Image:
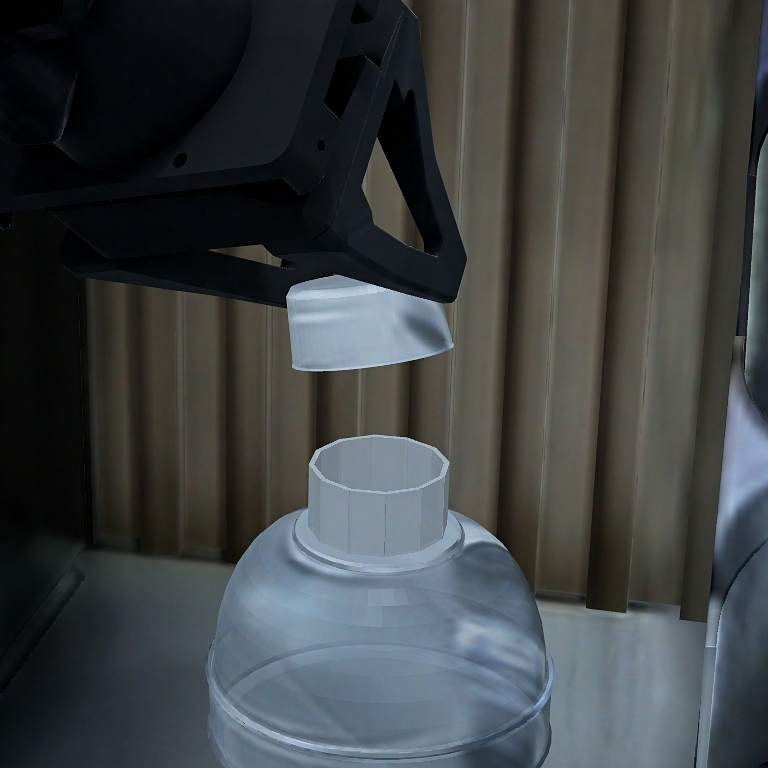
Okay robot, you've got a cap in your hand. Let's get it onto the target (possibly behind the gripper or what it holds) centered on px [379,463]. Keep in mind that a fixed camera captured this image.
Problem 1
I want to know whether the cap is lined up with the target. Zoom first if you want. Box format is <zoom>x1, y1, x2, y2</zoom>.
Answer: <zoom>220, 210, 570, 560</zoom>
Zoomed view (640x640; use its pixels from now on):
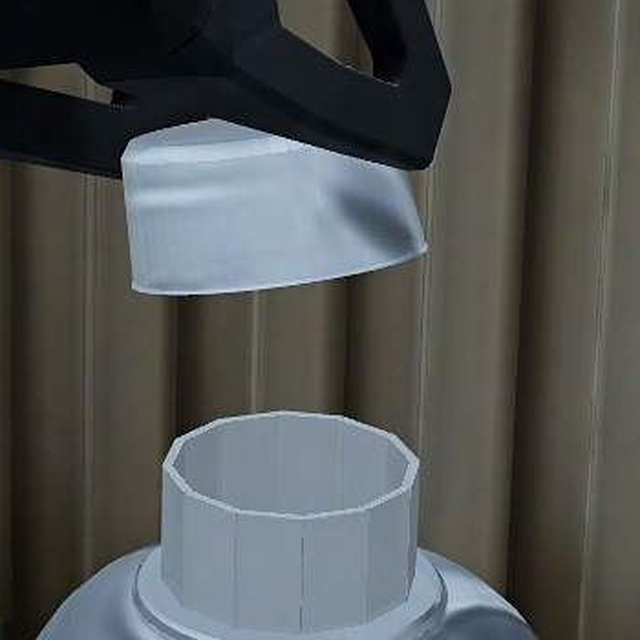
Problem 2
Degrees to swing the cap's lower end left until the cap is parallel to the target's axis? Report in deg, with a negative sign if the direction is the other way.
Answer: 9
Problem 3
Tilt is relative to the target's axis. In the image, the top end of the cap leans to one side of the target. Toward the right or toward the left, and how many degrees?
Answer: Toward the left, 9°
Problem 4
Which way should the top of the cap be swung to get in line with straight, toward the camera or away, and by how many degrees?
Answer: Toward the camera, 14°
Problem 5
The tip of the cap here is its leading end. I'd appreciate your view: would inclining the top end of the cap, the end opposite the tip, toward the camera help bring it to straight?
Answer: Yes
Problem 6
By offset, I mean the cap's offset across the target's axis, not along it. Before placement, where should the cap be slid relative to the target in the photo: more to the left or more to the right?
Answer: It should be slid more to the right.
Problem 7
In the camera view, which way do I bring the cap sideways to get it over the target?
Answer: To the right
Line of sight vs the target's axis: 65°
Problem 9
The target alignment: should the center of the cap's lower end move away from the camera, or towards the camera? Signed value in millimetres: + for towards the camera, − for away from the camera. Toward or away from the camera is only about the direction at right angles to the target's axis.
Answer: 17
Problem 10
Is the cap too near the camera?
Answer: No
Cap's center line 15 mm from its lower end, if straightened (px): x=281, y=167
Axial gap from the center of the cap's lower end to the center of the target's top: 23 mm
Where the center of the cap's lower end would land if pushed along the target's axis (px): x=276, y=412
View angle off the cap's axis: 82°
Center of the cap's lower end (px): x=279, y=265
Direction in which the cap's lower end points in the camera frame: [0.13, 0.98, 0.15]
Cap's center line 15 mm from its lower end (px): x=265, y=162
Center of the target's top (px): x=291, y=462
